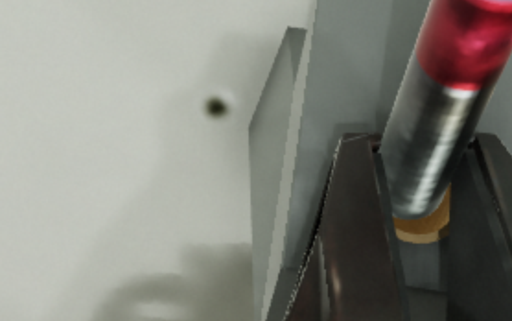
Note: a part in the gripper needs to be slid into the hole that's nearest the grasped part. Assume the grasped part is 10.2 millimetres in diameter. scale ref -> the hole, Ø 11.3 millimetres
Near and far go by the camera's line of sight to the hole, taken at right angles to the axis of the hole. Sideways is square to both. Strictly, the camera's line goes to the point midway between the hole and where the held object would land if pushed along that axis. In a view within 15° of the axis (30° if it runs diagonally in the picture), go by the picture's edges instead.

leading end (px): (404, 189)
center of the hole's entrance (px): (415, 197)
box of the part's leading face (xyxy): [366, 158, 441, 223]
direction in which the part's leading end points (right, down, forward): [-0.15, 0.57, 0.81]
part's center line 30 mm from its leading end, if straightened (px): (461, 65)
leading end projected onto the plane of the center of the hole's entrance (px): (399, 201)
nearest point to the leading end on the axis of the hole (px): (420, 185)

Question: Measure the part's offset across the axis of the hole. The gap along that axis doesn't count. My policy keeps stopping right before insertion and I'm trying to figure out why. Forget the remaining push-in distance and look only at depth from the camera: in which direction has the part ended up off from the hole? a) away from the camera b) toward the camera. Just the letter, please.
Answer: b

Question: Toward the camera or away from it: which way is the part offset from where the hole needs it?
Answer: Toward

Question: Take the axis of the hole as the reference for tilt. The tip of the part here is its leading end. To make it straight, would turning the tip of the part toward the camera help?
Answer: No

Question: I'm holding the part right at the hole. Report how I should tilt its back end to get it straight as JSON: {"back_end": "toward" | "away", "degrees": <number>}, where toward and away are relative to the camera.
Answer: {"back_end": "toward", "degrees": 4}
